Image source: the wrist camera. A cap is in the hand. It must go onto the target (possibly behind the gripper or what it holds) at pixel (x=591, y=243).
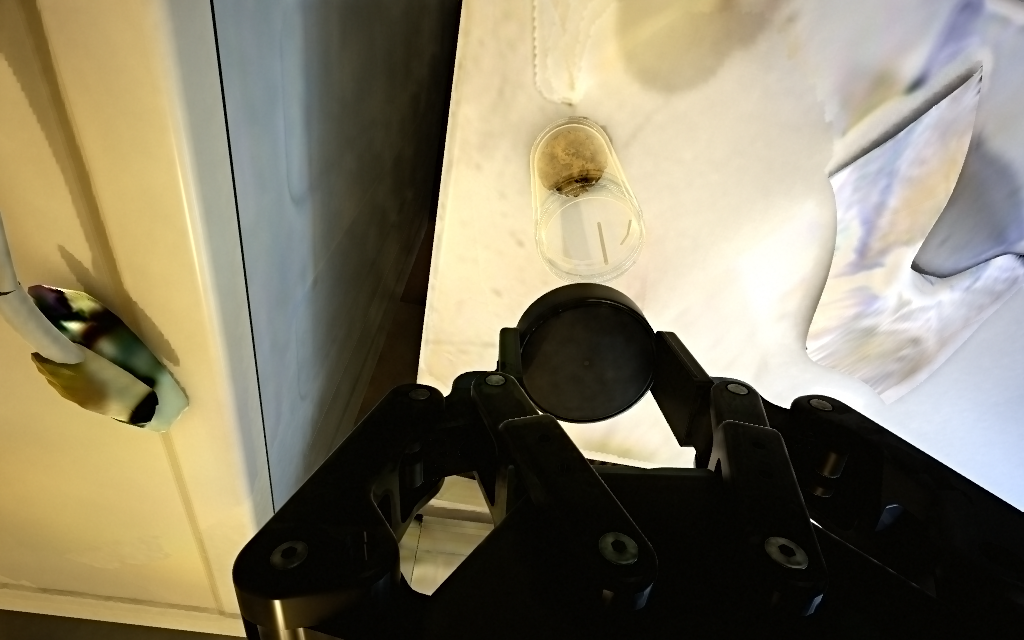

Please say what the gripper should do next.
Swing the cap's back end 5° left and 11° farther from the camera, pivoting on its leading end. Shift the cap 10.8 mm right and 16.5 mm closer to the camera. Then push it straight on.
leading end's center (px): [580, 345]
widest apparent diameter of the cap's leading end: 138 px
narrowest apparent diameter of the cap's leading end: 118 px
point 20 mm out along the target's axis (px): [597, 268]
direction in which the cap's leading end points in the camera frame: [-0.01, -0.43, 0.90]
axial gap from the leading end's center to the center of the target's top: 43.9 mm
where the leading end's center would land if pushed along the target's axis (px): [572, 281]
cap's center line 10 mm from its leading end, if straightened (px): [583, 364]
